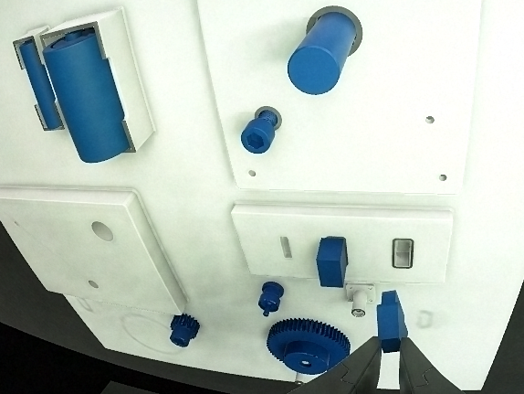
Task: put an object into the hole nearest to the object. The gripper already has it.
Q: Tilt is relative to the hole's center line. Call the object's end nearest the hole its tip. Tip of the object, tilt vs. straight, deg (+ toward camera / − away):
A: -8°
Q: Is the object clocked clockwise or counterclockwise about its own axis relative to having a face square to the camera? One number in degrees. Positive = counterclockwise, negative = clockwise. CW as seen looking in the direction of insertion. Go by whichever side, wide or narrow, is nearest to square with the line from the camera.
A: 16
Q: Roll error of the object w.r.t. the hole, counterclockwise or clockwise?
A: Counterclockwise
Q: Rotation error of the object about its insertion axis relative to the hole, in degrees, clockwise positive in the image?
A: -15
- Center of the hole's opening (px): (402, 254)
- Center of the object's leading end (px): (393, 304)
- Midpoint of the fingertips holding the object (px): (393, 342)
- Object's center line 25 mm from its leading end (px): (391, 344)
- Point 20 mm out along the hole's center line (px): (401, 282)
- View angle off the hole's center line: 46°
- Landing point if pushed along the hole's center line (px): (396, 254)
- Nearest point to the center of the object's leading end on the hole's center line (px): (401, 304)
